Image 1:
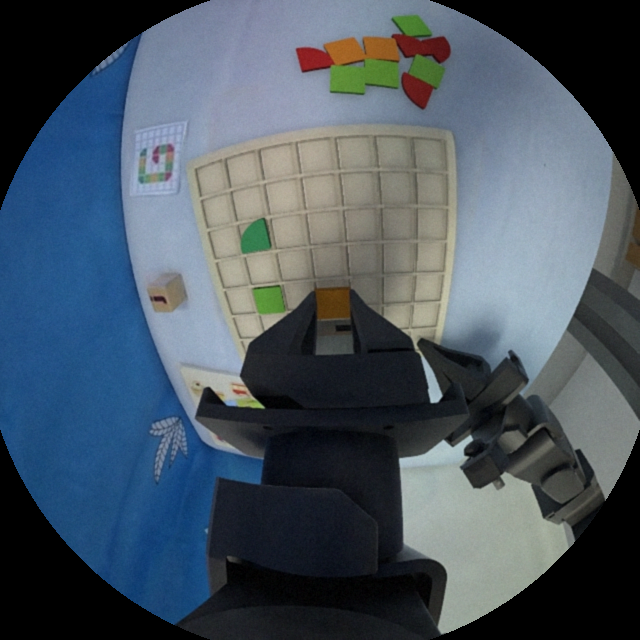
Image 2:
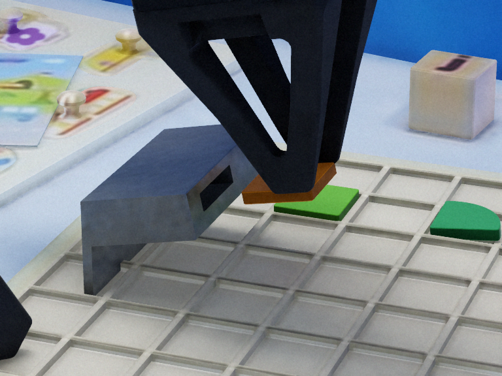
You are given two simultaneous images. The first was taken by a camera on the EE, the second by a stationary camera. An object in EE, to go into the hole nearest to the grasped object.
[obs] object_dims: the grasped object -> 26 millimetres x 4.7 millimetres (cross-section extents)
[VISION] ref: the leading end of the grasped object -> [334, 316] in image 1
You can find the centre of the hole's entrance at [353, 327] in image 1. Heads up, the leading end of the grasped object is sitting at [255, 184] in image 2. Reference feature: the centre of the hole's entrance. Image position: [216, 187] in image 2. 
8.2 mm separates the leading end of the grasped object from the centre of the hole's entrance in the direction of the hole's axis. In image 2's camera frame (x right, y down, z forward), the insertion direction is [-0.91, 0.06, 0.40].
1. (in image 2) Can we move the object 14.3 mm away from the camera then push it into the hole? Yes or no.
No. That move goes the wrong way. Move the object 14.3 mm toward the camera. Then push it straight in.
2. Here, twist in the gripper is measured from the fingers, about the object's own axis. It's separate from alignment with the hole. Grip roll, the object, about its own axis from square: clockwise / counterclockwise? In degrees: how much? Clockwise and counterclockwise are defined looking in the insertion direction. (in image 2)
0°
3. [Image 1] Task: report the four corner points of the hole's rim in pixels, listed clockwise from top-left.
[334, 325], [370, 323], [371, 329], [334, 331]
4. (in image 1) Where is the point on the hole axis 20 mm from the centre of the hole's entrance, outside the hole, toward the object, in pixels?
[352, 308]
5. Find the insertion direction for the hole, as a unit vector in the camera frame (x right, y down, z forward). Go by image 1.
[0.12, 0.71, 0.69]
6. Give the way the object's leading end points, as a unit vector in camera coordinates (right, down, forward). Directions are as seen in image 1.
[0.11, 0.72, 0.69]
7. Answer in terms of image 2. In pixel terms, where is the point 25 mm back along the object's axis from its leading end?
[321, 180]
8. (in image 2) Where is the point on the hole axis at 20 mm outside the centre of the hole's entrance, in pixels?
[270, 184]
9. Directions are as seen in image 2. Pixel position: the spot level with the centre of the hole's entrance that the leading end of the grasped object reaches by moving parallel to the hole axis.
[233, 186]
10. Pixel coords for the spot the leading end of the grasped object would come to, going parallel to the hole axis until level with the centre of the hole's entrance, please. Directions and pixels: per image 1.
[335, 324]
